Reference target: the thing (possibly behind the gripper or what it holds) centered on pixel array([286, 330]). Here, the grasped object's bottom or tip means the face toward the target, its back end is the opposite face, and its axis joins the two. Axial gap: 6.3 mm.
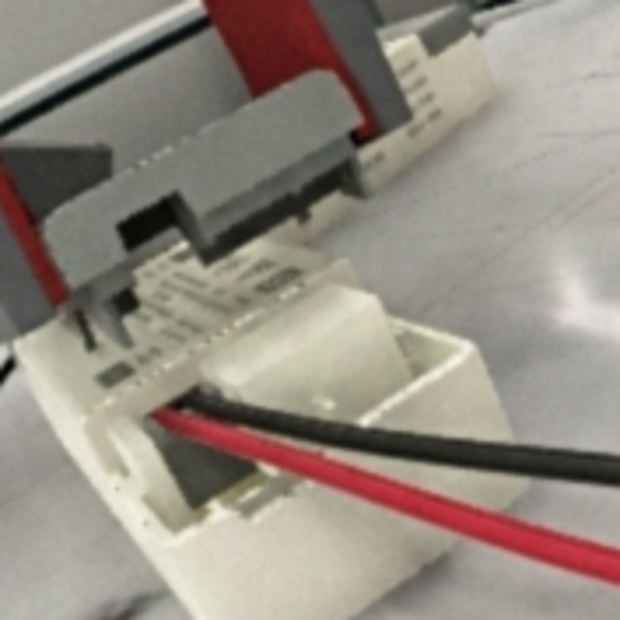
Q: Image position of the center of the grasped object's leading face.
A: (228,280)
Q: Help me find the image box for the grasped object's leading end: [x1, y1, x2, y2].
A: [88, 200, 378, 355]
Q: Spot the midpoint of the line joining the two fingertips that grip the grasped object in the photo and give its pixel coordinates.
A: (195,217)
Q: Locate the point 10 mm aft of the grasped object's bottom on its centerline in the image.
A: (188,209)
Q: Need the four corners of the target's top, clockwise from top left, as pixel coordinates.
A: (196,364), (332,281), (380,294), (232,386)
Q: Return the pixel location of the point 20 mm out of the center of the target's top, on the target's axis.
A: (211,179)
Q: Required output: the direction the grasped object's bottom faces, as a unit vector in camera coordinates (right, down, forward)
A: [0.49, 0.87, 0.07]
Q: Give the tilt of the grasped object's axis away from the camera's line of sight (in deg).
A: 85
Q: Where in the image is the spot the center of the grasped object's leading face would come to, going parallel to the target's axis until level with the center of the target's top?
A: (250,324)
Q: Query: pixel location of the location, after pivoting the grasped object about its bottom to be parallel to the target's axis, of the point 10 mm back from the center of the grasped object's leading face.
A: (192,209)
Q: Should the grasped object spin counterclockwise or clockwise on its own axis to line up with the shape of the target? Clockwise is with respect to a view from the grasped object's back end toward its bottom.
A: Clockwise
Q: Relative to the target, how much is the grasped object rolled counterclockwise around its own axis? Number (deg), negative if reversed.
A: 4
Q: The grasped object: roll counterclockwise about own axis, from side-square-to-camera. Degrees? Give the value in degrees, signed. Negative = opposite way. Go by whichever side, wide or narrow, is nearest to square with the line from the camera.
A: 18
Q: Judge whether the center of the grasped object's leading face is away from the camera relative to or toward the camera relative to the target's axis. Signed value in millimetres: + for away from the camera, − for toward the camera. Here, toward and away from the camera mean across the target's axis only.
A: 8.4
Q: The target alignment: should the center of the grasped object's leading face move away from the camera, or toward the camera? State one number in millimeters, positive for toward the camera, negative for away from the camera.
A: 8.4
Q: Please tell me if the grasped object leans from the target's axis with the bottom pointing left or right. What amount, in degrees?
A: 3° right
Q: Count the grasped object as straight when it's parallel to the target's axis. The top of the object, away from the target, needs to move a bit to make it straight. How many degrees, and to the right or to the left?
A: 3° to the right
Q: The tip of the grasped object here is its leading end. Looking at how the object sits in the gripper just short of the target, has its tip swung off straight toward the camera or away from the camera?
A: Its tip has swung 10° toward the camera.
